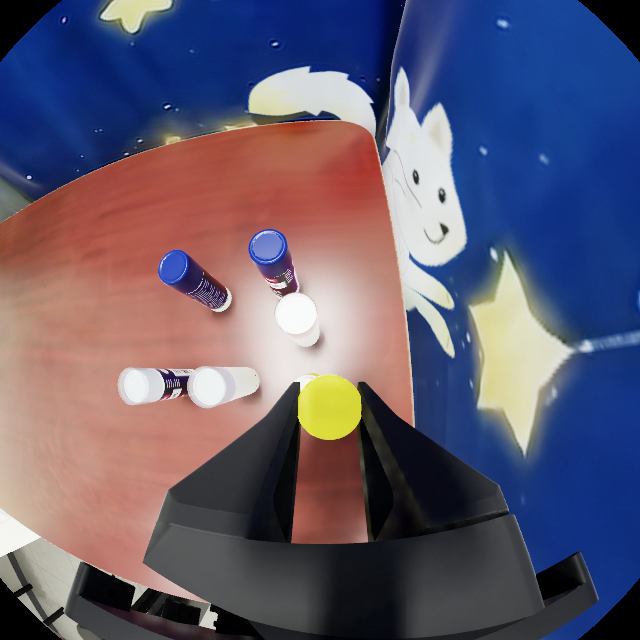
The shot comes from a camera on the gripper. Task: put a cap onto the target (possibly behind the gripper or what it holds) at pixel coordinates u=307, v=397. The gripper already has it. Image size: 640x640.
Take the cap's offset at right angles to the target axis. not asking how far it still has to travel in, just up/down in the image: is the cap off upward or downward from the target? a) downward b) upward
b
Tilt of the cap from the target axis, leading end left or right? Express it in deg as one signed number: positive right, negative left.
0
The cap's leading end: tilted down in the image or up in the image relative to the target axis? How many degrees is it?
0°
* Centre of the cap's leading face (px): [328, 400]
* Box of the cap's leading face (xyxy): [301, 374, 355, 427]
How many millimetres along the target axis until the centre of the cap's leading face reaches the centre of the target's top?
Hard to tell from nearly end-on: probably 19 to 36 mm. A side view would help.
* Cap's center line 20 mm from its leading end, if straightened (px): [329, 406]
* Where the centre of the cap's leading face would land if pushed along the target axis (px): [327, 394]
